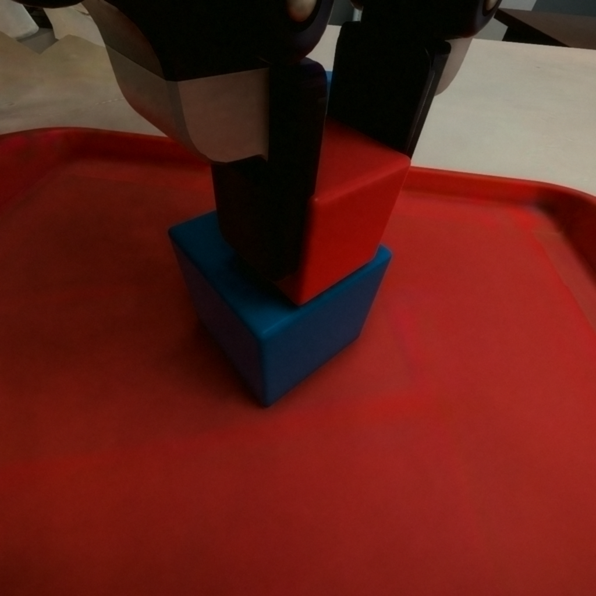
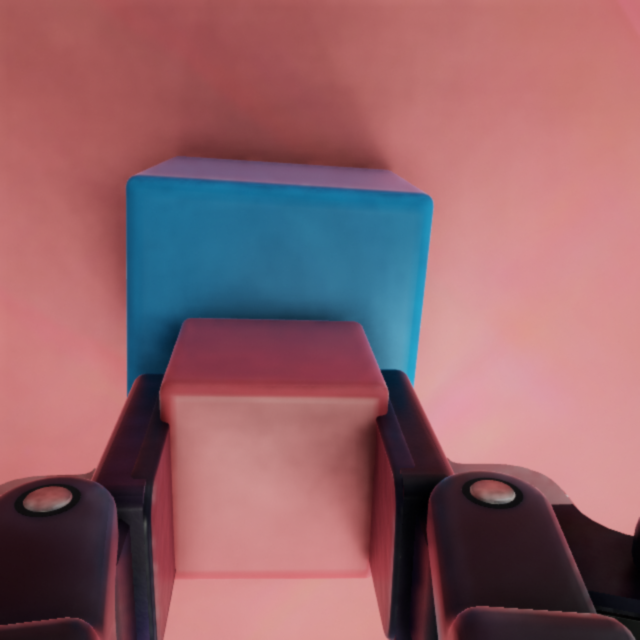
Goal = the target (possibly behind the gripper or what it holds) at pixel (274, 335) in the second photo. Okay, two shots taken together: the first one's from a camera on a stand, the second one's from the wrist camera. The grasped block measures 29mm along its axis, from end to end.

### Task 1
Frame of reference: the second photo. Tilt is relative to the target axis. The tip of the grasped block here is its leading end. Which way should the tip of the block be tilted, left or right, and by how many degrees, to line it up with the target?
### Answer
Right, 2 degrees

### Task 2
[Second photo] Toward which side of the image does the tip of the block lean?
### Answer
Left

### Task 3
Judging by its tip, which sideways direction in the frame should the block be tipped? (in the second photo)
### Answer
Right

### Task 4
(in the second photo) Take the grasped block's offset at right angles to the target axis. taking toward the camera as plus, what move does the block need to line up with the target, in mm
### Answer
+10 mm
